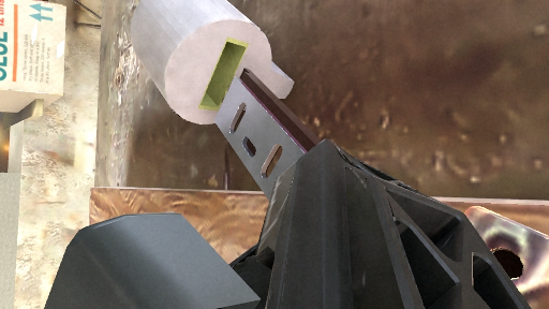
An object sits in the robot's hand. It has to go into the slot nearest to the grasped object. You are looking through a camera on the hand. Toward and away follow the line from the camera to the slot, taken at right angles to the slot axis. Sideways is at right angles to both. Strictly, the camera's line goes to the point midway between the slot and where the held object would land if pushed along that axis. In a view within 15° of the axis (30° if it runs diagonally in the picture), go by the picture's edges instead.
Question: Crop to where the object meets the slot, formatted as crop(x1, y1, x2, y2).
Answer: crop(170, 20, 390, 240)
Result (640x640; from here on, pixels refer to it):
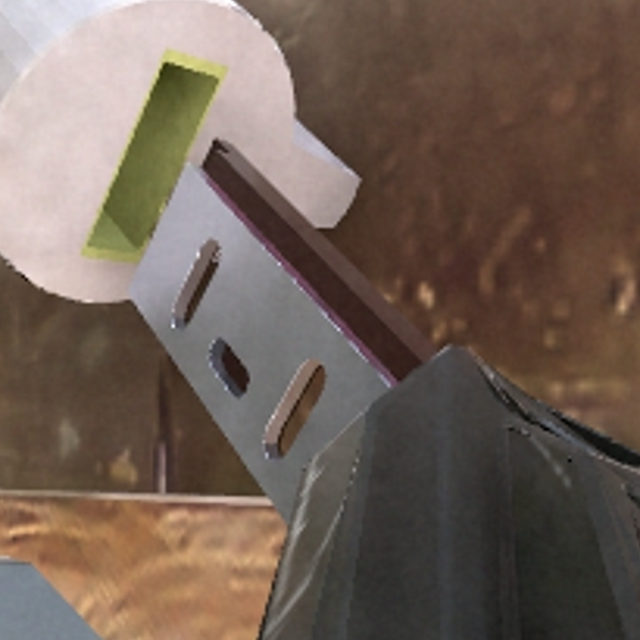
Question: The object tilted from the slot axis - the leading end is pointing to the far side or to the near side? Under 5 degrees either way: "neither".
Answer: far side
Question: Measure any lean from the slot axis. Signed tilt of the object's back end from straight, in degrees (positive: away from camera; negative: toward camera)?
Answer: -7.5°
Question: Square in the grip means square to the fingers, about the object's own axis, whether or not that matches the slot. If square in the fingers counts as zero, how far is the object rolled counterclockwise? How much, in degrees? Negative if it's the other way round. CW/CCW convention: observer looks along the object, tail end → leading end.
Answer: 1.2
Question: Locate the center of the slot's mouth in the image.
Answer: (150, 164)
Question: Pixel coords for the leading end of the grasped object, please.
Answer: (177, 219)
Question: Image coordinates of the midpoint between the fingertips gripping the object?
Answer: (423, 516)
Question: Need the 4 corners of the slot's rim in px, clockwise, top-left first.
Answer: (164, 61), (220, 77), (139, 254), (84, 246)
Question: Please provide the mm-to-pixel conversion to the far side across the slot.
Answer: 5.9
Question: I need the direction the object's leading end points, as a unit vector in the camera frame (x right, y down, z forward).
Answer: [-0.47, -0.58, 0.67]
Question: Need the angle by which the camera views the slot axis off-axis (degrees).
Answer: 41.2
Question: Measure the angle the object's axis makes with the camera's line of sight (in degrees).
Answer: 36.7
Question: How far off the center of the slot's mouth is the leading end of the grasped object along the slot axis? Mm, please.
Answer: 10.4 mm
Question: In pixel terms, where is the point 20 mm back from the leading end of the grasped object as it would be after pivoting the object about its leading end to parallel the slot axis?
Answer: (257, 312)
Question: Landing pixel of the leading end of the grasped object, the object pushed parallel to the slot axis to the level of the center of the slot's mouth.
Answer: (140, 176)
